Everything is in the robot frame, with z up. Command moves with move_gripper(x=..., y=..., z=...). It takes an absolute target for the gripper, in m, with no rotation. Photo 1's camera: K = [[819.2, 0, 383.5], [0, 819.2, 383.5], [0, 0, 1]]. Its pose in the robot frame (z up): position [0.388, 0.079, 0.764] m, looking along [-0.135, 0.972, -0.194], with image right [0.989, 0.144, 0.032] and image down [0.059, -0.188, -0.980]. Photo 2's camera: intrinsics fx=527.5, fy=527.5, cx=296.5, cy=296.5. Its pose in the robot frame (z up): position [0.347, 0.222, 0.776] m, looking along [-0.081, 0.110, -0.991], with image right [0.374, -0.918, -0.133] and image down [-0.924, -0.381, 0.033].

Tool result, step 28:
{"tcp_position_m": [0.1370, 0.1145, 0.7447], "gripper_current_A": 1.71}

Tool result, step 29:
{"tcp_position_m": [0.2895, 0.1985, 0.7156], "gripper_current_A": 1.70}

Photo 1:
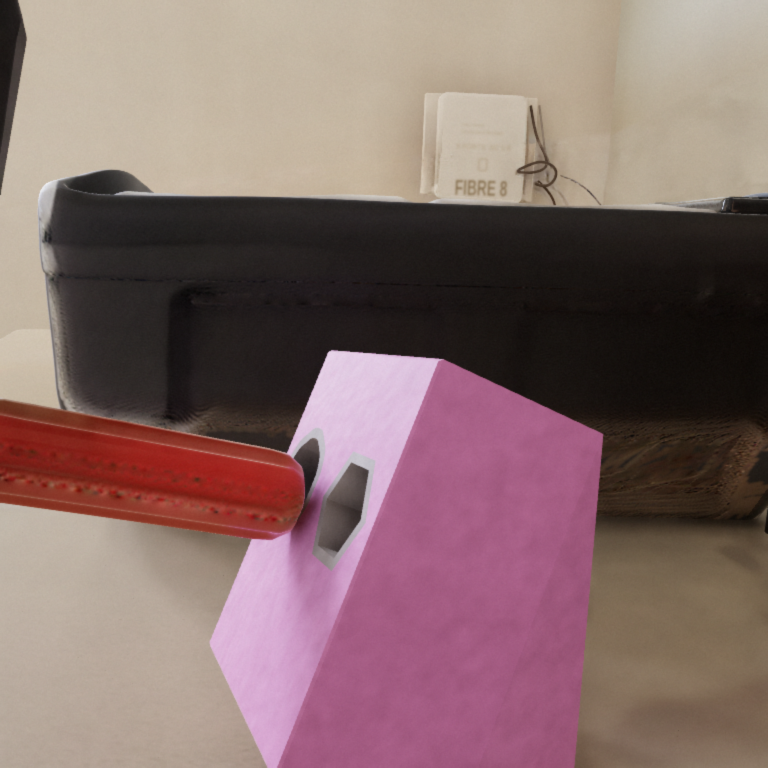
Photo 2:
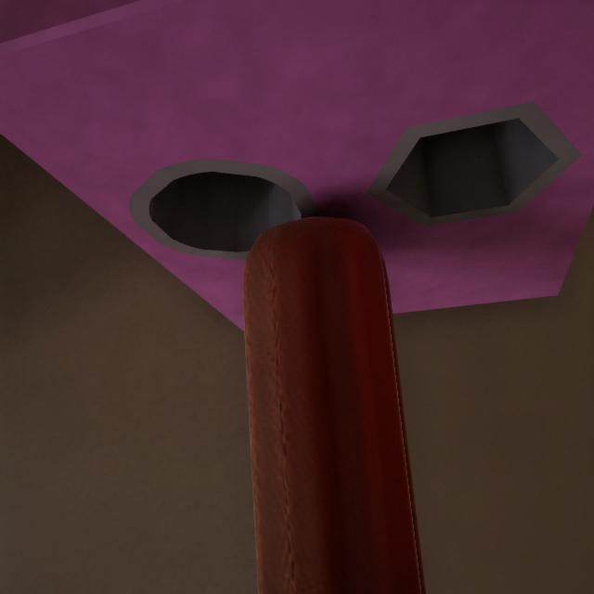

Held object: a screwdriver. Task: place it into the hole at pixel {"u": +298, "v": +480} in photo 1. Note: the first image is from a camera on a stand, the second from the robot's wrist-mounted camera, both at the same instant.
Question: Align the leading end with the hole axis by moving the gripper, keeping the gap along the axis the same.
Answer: move_gripper(x=0.2852, y=0.2084, z=0.7168)
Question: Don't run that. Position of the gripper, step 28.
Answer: [0.1370, 0.1145, 0.7447]
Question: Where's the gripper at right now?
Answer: [0.2895, 0.1985, 0.7156]
